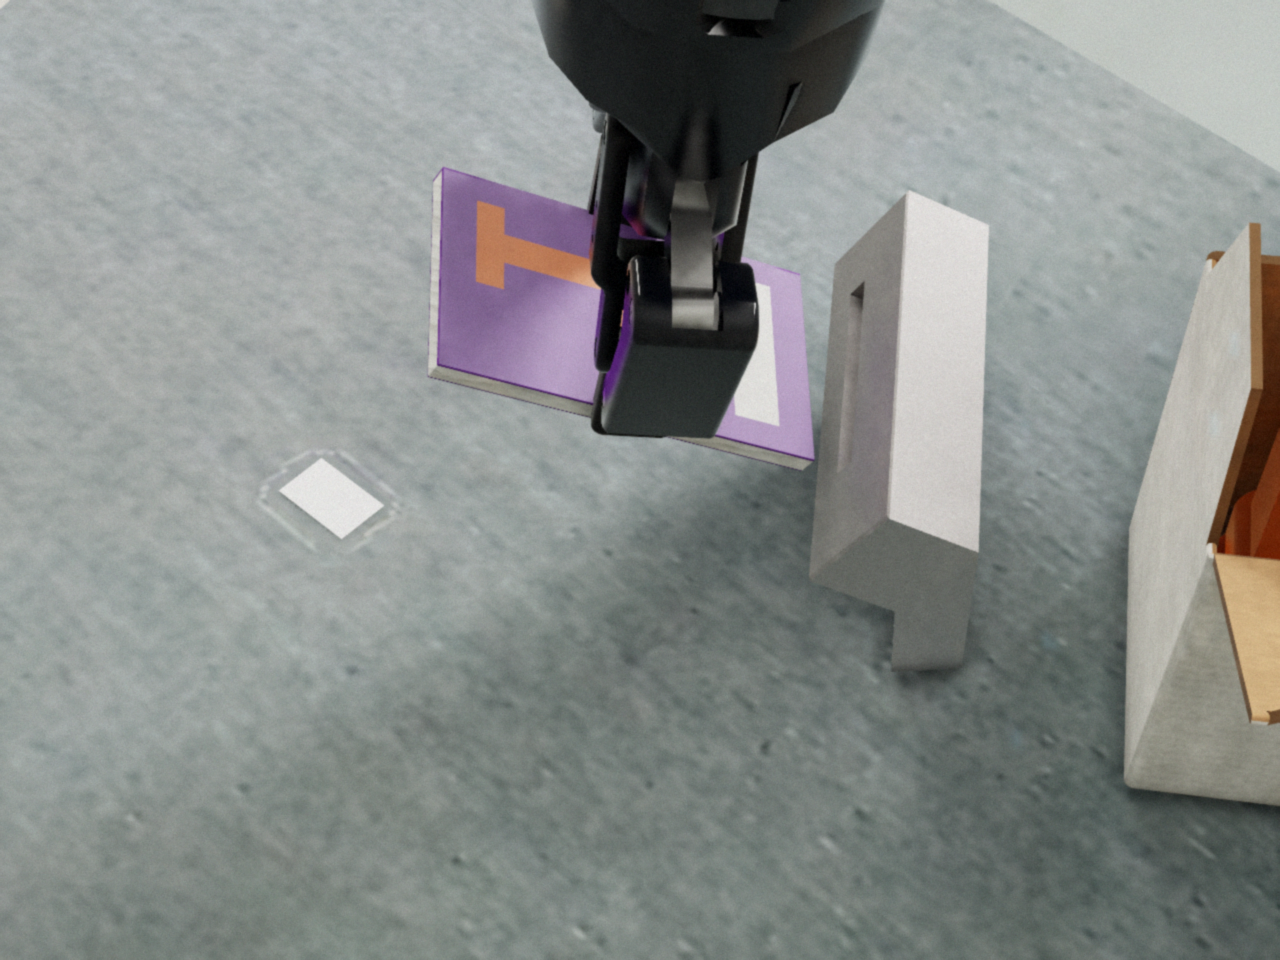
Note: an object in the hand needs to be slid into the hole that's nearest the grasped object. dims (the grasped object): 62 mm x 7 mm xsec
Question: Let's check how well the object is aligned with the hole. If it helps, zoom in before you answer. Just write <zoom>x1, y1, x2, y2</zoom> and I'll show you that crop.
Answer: <zoom>310, 0, 960, 650</zoom>
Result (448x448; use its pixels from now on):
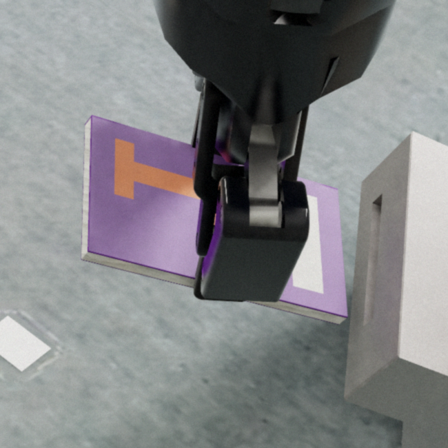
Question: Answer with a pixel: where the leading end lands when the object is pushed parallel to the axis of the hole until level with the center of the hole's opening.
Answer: x=366, y=266
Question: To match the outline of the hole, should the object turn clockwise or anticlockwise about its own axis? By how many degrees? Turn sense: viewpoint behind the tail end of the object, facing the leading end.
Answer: 1 degree clockwise
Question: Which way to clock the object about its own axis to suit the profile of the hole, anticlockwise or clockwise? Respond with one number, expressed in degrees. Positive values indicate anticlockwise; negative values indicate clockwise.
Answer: -1
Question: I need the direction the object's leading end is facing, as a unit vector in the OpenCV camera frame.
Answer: [0.88, 0.21, 0.43]
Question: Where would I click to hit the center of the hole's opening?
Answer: x=373, y=258
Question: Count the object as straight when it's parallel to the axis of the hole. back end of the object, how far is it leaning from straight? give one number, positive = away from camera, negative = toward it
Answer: -7°
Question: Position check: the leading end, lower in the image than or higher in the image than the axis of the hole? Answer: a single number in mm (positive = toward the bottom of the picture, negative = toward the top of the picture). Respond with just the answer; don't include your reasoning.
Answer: 4.1
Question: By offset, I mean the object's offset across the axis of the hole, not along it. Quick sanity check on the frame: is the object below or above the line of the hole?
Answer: Below
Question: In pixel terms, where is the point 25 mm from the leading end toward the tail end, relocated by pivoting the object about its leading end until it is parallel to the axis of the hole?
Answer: x=285, y=234
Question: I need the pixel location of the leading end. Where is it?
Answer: x=338, y=255
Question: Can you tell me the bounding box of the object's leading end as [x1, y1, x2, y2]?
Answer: [329, 188, 348, 325]
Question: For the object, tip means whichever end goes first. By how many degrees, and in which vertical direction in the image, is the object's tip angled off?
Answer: 5° up
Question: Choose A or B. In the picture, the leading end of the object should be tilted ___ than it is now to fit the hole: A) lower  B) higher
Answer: A
